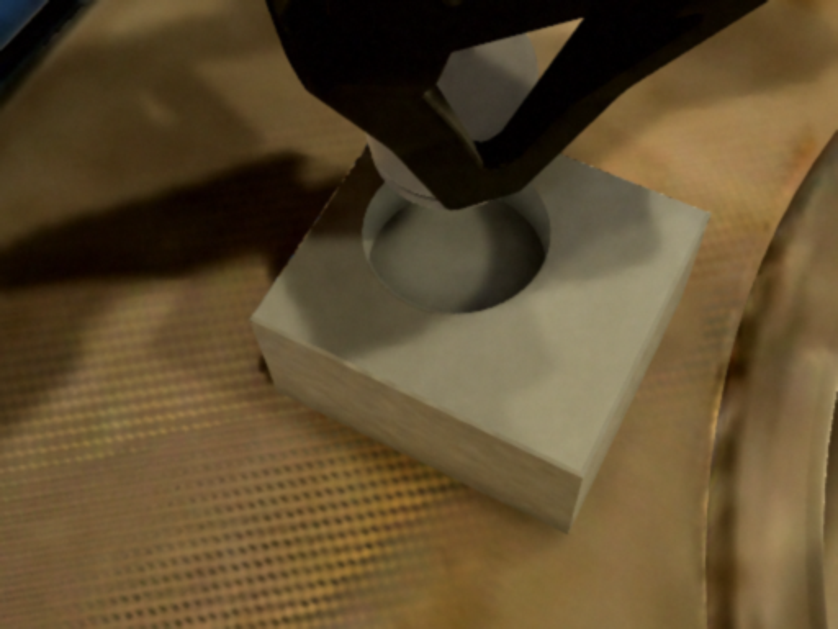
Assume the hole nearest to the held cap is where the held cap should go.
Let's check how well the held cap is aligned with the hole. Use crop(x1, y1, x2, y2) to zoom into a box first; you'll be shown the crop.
crop(260, 0, 690, 430)
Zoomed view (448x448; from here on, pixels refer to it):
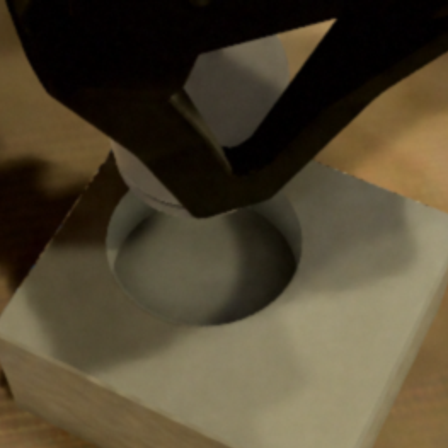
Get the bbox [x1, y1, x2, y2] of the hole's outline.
[106, 159, 302, 326]
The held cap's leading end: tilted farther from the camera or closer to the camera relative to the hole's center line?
Farther
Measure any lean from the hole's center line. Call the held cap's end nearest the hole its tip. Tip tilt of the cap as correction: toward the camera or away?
As correction, the tip should be tilted 4° toward the camera.
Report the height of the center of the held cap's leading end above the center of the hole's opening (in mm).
11 mm
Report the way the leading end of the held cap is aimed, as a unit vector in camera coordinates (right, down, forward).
[0.09, 0.40, 0.91]
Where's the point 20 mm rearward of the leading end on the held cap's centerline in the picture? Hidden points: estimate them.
[193, 75]
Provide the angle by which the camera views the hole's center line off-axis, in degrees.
32 degrees
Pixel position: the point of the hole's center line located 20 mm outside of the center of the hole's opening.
[202, 174]
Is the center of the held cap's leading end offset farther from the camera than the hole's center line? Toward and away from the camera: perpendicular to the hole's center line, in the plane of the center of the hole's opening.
Yes
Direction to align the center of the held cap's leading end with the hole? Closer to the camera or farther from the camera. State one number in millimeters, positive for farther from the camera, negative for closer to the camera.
-13
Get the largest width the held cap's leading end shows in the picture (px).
172 px
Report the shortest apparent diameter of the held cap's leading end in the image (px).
146 px
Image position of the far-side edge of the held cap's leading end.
[198, 72]
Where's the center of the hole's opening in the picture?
[203, 239]
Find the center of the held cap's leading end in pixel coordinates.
[200, 143]
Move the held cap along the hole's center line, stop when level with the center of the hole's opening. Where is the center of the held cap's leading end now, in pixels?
[201, 178]
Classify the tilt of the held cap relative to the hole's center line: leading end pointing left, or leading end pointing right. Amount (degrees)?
Right, 3 degrees
